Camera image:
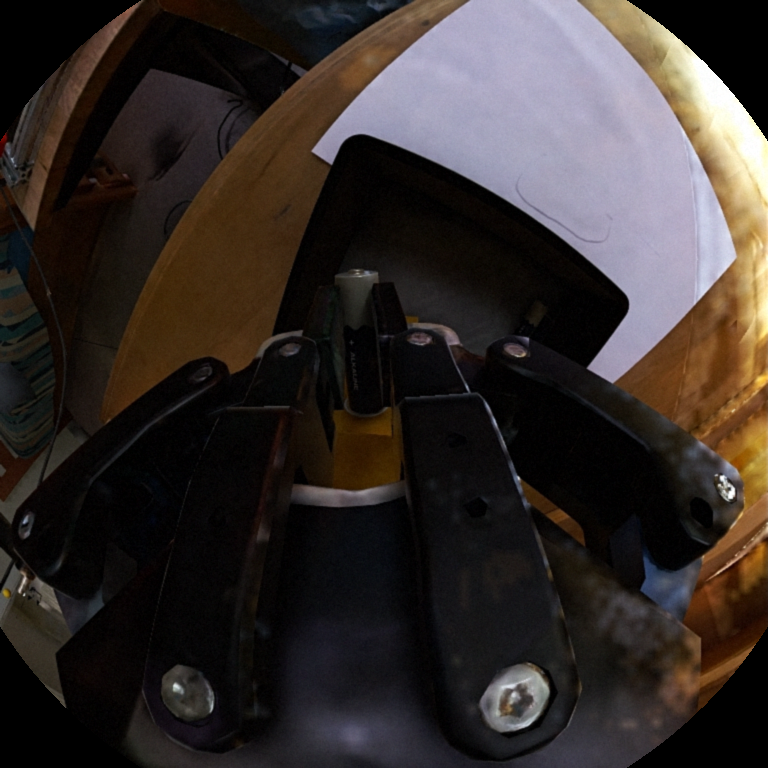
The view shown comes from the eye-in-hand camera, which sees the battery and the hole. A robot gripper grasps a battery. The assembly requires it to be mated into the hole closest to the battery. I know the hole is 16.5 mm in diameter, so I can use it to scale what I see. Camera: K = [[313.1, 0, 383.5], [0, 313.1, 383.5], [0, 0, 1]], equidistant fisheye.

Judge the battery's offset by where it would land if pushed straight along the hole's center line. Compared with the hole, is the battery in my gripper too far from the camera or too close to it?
It's too close to the camera.
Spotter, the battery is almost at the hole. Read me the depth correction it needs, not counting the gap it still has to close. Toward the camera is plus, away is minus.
-5 mm
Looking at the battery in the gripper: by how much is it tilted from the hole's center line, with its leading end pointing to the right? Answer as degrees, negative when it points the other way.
0.5
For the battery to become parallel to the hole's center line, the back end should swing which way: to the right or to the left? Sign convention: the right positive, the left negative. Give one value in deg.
0.5
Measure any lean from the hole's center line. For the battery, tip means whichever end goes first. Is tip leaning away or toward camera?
toward
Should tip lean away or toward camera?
away
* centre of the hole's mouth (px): (366, 402)
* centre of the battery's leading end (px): (367, 404)
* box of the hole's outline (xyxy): [346, 390, 387, 415]
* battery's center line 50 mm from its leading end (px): (356, 270)
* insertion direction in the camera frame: [0.03, 0.83, 0.55]
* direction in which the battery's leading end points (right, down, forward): [0.05, 0.89, 0.45]
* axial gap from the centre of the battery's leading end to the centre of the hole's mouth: 3 mm
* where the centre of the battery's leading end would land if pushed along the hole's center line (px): (367, 410)
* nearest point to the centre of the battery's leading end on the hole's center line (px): (366, 397)
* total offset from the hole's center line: 5 mm
